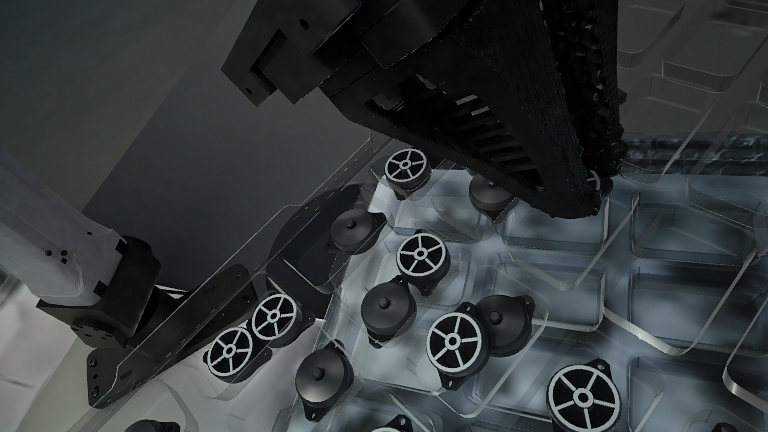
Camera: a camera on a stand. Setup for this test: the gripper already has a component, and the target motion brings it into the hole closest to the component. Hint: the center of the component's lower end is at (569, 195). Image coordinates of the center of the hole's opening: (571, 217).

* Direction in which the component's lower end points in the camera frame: [0.26, 0.55, 0.79]
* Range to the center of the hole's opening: 16.5 cm
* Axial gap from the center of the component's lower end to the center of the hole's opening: 1 mm
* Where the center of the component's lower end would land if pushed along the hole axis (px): (569, 197)
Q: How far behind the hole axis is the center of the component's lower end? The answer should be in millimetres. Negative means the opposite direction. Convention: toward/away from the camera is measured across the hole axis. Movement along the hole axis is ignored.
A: 8
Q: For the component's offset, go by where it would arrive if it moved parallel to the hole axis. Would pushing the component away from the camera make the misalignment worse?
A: Yes
